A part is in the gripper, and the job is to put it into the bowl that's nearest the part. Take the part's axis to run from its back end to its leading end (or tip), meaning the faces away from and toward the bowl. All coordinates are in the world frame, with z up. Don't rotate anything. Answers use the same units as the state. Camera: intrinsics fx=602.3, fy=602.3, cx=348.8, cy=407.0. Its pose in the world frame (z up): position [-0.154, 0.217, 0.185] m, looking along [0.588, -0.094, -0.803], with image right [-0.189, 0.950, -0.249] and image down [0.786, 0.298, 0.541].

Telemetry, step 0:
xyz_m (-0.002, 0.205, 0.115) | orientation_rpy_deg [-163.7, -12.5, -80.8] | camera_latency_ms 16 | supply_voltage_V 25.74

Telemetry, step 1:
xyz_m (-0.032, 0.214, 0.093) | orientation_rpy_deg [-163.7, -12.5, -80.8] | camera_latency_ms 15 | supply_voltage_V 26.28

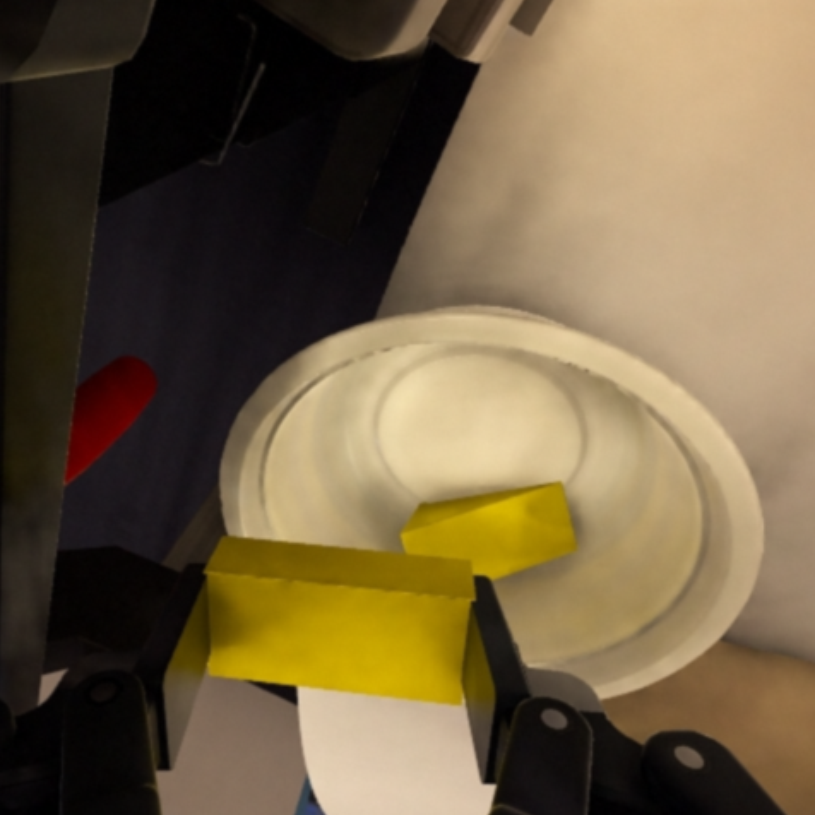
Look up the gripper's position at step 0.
(-0.002, 0.205, 0.115)
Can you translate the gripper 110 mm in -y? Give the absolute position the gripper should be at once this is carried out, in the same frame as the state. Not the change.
(-0.032, 0.104, 0.093)
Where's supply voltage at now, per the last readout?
26.28 V
